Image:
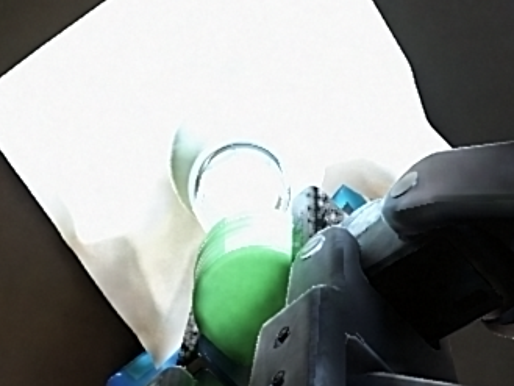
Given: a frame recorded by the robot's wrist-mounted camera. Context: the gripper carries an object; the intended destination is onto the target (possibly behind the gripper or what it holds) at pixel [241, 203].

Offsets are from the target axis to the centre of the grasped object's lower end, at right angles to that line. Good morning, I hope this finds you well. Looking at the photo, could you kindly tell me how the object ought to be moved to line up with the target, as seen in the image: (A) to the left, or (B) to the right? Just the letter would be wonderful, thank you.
A

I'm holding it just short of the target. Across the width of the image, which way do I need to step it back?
To the left.

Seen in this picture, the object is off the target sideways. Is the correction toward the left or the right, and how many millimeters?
Toward the left, 3.9 mm

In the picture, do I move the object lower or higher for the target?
Move it higher in the picture.

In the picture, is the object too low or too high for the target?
It's too low in the picture.

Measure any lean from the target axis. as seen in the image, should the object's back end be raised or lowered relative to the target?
it should be raised.
